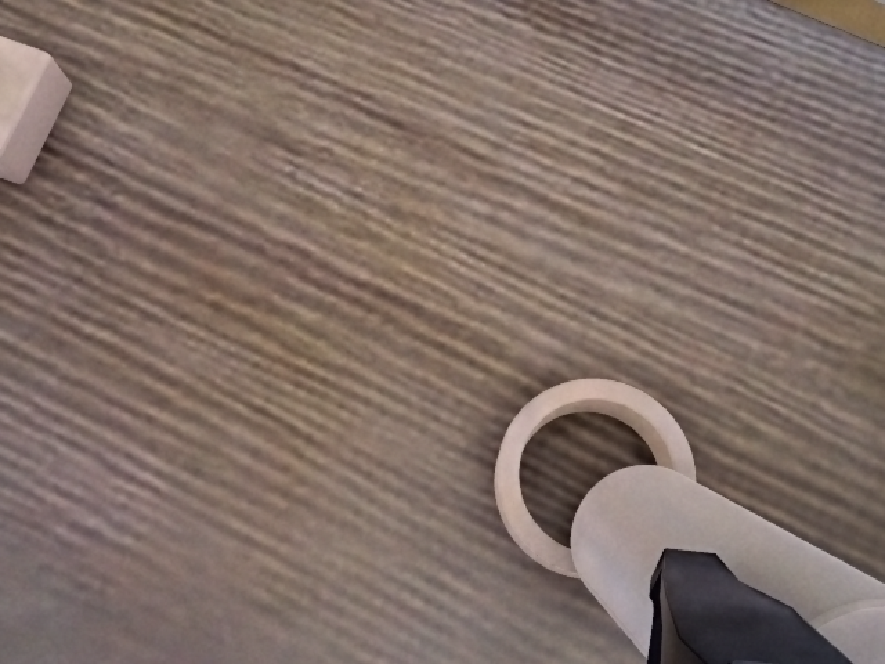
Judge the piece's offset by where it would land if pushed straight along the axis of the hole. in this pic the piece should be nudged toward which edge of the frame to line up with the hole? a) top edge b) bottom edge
a
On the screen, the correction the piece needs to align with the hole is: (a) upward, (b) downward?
(a) upward
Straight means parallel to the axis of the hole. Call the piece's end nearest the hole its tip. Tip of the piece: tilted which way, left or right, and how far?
7° to the left
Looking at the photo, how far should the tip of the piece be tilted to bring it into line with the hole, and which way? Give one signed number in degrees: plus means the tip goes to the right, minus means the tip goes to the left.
7°
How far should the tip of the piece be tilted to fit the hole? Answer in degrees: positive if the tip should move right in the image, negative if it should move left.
+7°
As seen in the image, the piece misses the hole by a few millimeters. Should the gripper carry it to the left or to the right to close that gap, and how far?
To the left, 8 mm
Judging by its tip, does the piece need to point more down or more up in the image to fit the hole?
down
